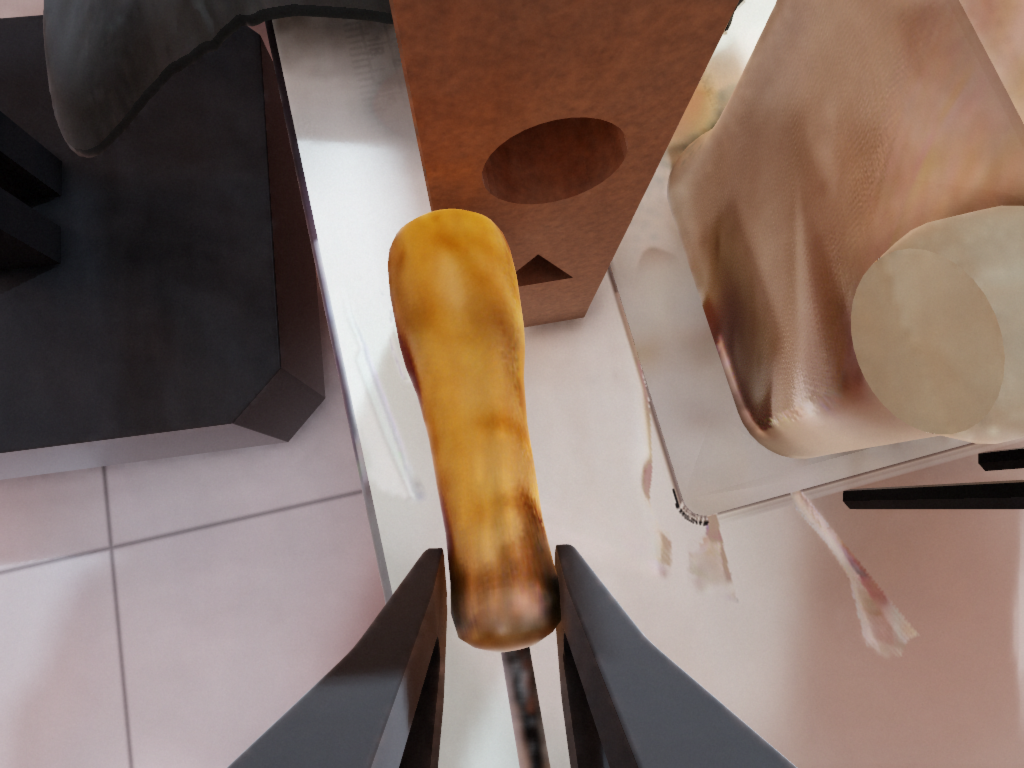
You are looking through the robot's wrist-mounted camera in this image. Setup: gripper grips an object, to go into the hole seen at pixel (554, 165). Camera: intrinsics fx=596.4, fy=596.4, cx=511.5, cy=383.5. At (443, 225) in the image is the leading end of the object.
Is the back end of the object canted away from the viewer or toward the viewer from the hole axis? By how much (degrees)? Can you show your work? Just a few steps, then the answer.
If it were straight, the object would be seen about 63° from end-on
It's seen about 59° from end-on
Its back end leans 63 - 59 = 4° toward the viewer, so its leading end points away from the viewer
Answer: 4° toward
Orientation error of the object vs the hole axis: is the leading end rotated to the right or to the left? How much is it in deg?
0°
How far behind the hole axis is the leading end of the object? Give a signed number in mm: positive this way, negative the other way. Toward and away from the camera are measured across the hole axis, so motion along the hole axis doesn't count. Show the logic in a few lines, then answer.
Leading end at (443, 225), hole at (554, 165)
Gap along the axis ≈ 7.5 mm
Pushed straight in, it lands at (438, 192)
Its miss has a component of 1.8 px away from the viewer
Scale that way ≈ 2.54 px/mm
Offset = 1.8 / 2.54 = 0.7 mm
Answer: 0.7
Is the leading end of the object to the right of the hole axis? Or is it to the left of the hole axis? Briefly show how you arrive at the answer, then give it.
Leading end at (443, 225), hole at (554, 165)
Gap along the axis ≈ 7.5 mm
Pushed straight in, it lands at (438, 192)
Its miss has a component of 119.5 px to the left
Scale that way ≈ 4.81 px/mm
Offset = 119.5 / 4.81 = 24.8 mm
Answer: left
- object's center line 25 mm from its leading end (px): (462, 337)
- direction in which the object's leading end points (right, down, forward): [-0.17, -0.95, 0.26]
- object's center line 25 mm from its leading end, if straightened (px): (464, 339)
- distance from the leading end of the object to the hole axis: 24.9 mm
